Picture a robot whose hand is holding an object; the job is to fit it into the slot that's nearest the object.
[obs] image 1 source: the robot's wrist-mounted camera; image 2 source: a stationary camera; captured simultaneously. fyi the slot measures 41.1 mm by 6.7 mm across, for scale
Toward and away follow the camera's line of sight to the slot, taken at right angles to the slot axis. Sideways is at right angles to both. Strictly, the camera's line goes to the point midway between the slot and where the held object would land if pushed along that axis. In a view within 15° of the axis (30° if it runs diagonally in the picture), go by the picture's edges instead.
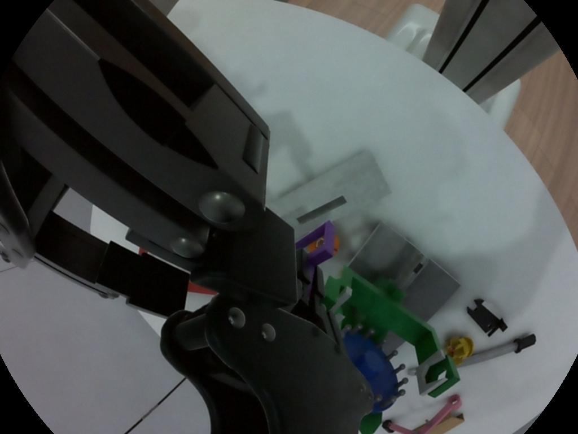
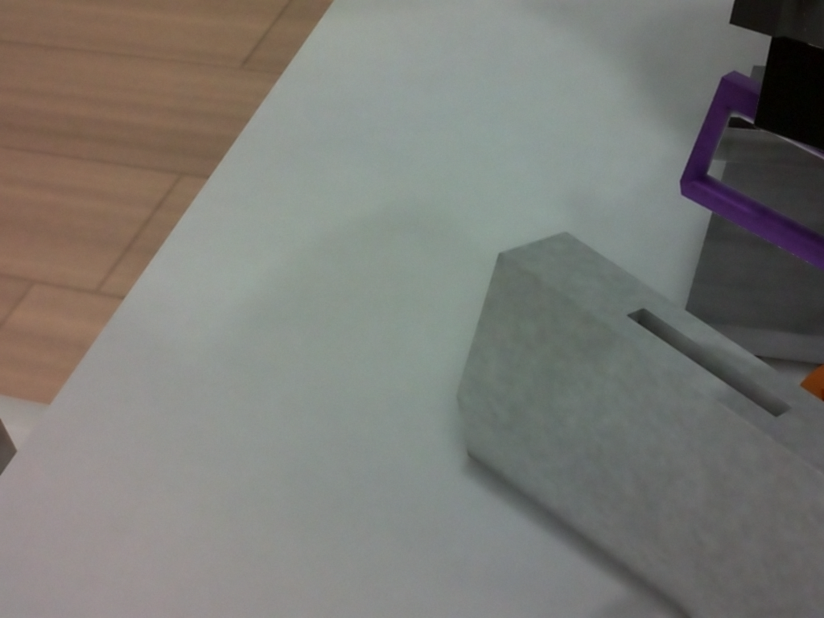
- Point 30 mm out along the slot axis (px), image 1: (317, 235)
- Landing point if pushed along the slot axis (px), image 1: (312, 208)
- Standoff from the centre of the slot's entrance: 35 mm

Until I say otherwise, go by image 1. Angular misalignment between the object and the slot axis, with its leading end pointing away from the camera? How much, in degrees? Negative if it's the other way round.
-1
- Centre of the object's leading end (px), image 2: (767, 236)
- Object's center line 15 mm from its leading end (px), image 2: (796, 171)
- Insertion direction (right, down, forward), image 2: [-0.22, 0.82, 0.52]
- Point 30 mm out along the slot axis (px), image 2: (754, 242)
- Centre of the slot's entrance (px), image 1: (320, 210)
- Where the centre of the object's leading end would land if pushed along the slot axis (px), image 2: (709, 376)
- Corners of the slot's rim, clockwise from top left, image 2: (625, 315), (643, 307), (793, 408), (776, 417)
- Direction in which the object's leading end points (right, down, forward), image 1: [0.20, -0.56, 0.80]
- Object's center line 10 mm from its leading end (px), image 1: (304, 248)
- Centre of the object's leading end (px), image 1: (307, 237)
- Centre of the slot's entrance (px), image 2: (707, 360)

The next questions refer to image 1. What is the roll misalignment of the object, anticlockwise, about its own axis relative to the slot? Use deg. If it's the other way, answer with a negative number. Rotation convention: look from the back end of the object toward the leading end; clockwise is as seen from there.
11

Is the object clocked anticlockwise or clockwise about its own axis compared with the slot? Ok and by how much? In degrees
11° anticlockwise

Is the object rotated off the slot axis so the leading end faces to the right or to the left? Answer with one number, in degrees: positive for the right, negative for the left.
1

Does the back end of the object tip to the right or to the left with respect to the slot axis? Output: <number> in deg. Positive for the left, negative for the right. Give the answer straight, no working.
1
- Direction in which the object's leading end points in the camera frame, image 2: [-0.25, 0.81, 0.53]
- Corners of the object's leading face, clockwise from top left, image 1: (283, 249), (328, 218), (334, 223), (288, 253)
